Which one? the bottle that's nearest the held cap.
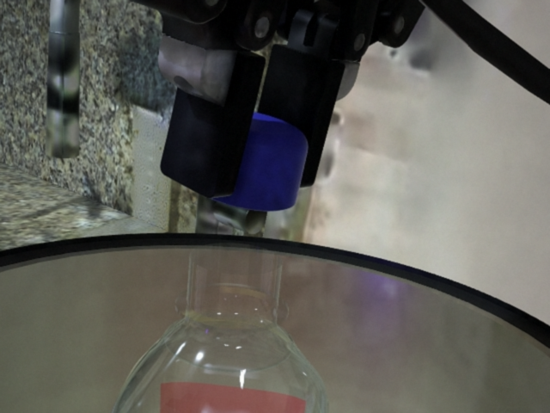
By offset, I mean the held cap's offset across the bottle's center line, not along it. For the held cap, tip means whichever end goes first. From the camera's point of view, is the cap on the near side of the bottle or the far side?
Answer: The far side.
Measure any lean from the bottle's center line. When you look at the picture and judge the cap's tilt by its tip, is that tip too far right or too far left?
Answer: The tip is too far left.
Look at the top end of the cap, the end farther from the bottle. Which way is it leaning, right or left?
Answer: Right
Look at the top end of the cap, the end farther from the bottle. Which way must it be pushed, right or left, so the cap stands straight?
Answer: Left
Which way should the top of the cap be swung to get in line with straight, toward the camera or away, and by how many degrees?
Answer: Away from the camera, 4°
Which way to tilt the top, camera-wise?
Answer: Away from the camera.
